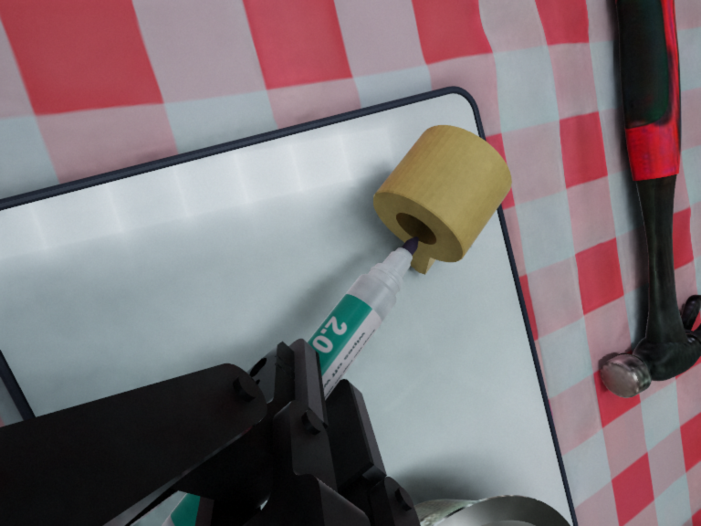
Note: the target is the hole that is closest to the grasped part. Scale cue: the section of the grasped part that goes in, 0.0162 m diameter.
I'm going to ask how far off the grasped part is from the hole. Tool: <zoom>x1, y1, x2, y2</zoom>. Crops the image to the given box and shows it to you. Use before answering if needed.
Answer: <zoom>310, 190, 540, 420</zoom>
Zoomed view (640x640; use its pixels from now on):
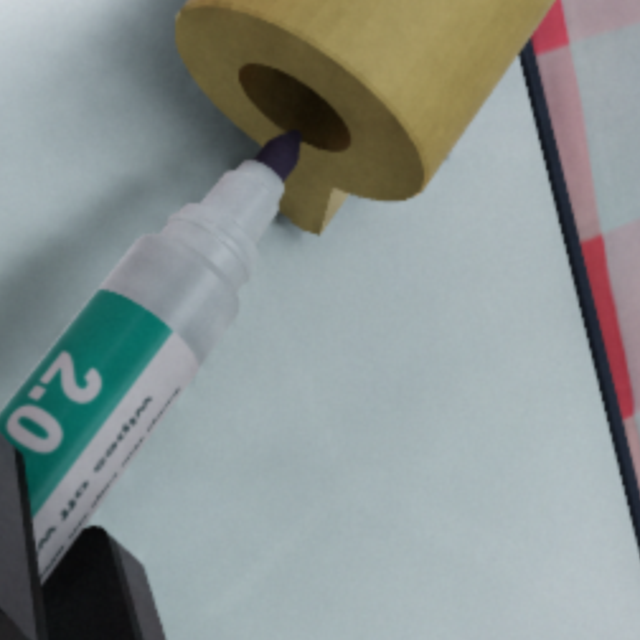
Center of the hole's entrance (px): (293,108)
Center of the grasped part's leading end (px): (297,132)
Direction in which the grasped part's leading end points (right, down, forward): [0.59, -0.72, 0.36]
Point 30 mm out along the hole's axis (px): (166,280)
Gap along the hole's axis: 2.4 mm
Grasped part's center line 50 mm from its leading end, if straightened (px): (78,429)
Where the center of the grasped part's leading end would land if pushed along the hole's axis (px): (307,119)

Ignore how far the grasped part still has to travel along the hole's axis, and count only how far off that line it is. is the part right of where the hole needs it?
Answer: yes

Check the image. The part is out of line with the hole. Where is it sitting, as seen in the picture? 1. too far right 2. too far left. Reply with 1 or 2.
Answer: 1

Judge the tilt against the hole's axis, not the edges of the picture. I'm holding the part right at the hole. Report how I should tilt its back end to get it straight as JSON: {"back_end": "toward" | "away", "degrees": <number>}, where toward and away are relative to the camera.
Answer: {"back_end": "away", "degrees": 9}

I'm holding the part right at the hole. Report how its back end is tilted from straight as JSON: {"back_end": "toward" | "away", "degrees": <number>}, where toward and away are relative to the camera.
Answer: {"back_end": "toward", "degrees": 9}
